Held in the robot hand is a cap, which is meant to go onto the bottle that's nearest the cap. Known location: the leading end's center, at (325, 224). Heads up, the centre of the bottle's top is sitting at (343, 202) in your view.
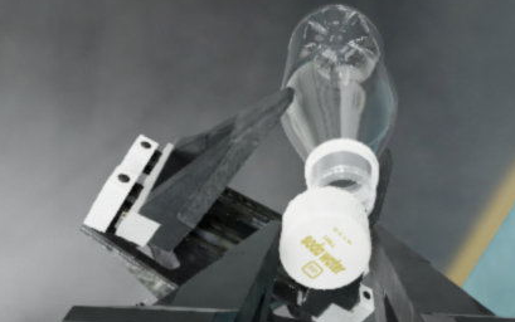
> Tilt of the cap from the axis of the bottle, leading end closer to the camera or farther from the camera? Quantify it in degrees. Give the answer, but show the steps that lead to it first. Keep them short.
If it were straight, the cap would be seen about 40° from end-on
It's seen about 31° from end-on
Its tail end leans 40 - 31 = 9° closer to the camera, so its leading end points farther from the camera
So: Farther, 9 degrees
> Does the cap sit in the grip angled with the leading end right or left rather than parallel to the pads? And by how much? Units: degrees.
0 degrees
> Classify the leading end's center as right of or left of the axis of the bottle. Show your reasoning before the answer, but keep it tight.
Leading end at (325, 224), bottle at (343, 202)
Gap along the axis ≈ 16.8 mm
Pushed straight on, it lands at (325, 195)
Its miss has a component of 17.5 px left
Scale that way ≈ 2.58 px/mm
Offset = 17.5 / 2.58 = 6.8 mm
So: Left
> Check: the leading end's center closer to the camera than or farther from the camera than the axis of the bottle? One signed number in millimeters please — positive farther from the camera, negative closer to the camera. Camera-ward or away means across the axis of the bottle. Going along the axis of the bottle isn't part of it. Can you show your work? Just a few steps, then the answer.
Leading end at (325, 224), bottle at (343, 202)
Gap along the axis ≈ 16.8 mm
Pushed straight on, it lands at (325, 195)
Its miss has a component of 7.0 px closer to the camera
Scale that way ≈ 2.05 px/mm
Offset = 7.0 / 2.05 = 3.4 mm
So: -3.4
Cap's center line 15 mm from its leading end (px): (325, 247)
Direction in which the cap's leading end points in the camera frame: [-0.07, -0.38, 0.92]
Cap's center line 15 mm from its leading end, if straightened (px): (325, 253)
